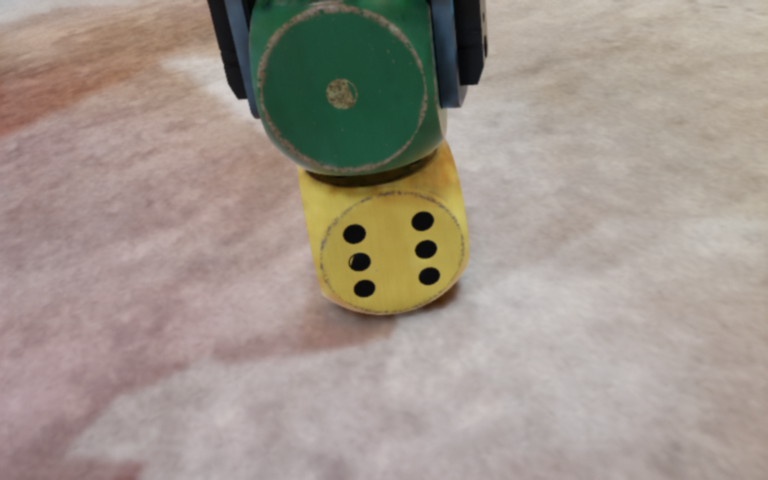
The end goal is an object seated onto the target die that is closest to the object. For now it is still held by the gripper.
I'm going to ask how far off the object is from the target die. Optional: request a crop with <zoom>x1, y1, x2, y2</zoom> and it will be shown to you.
<zoom>190, 0, 500, 310</zoom>
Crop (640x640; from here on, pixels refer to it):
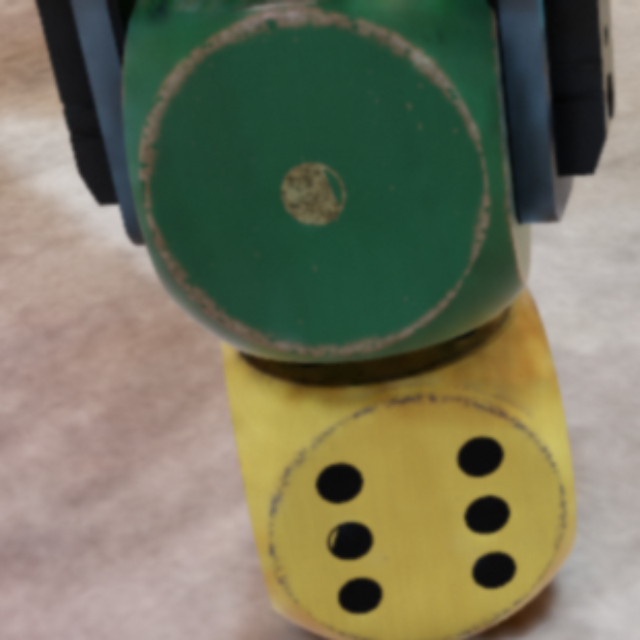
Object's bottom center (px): (367, 300)
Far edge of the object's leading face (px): (359, 247)
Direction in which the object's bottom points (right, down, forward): [0.13, 0.87, 0.48]
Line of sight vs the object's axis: 69°
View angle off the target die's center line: 63°
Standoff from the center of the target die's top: 4.8 mm
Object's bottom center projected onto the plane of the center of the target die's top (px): (371, 328)

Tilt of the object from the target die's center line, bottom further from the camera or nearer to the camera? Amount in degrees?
Nearer, 5°

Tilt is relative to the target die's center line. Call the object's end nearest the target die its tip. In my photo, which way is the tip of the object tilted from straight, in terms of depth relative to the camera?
Toward the camera

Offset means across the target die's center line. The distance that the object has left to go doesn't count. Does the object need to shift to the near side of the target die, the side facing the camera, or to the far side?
far

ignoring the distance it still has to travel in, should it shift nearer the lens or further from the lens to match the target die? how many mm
further from the lens, 5.6 mm
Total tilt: 5°
